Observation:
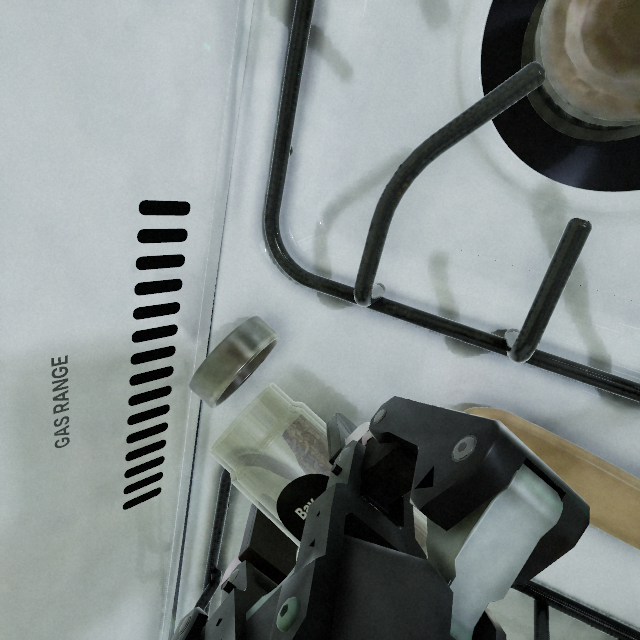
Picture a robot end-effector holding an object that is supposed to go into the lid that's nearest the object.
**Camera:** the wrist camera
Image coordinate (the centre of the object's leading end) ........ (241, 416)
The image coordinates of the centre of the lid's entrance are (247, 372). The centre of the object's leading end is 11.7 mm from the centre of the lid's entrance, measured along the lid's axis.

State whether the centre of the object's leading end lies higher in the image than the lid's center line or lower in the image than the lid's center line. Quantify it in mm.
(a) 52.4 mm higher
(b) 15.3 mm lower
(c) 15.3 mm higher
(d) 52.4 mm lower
b
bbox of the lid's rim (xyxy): [216, 339, 276, 405]
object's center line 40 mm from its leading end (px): (313, 482)
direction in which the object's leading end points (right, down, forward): [-0.75, -0.66, 0.09]
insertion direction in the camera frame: [-0.75, -0.66, 0.07]
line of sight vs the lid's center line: 84°
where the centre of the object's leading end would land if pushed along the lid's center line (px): (220, 397)
